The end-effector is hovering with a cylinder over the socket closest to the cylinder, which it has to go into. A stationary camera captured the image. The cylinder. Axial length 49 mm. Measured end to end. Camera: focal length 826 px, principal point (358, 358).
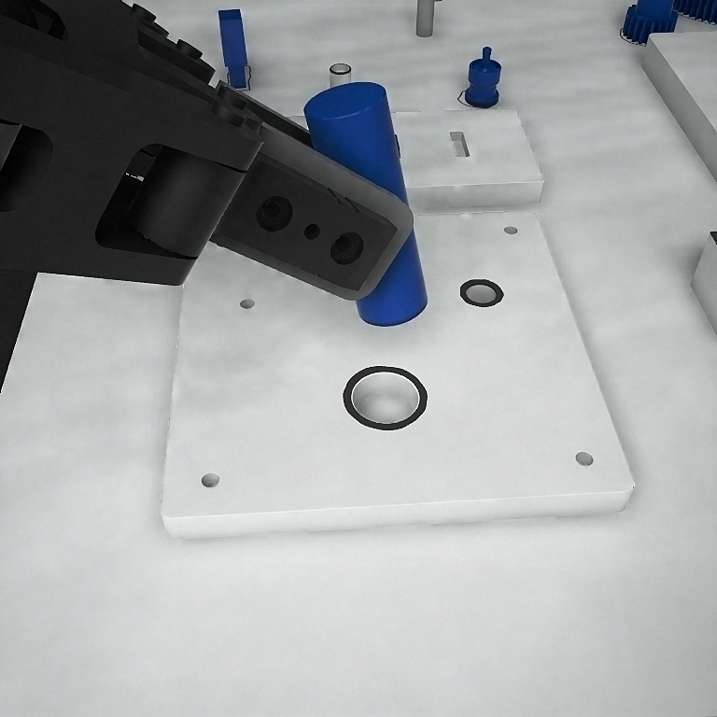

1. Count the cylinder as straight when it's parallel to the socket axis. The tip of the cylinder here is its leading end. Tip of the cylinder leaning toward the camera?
Yes

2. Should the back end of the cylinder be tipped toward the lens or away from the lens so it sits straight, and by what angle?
Toward the lens, 6°

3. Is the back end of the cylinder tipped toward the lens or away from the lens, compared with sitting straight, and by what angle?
Away from the lens, 6°

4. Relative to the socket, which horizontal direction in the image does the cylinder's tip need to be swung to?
Left

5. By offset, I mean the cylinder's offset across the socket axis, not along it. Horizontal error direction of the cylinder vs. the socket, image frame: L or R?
R

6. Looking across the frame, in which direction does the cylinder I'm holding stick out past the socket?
To the right.

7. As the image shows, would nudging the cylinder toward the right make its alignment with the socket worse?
Yes

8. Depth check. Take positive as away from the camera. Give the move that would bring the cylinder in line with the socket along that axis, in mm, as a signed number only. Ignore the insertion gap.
+1.6
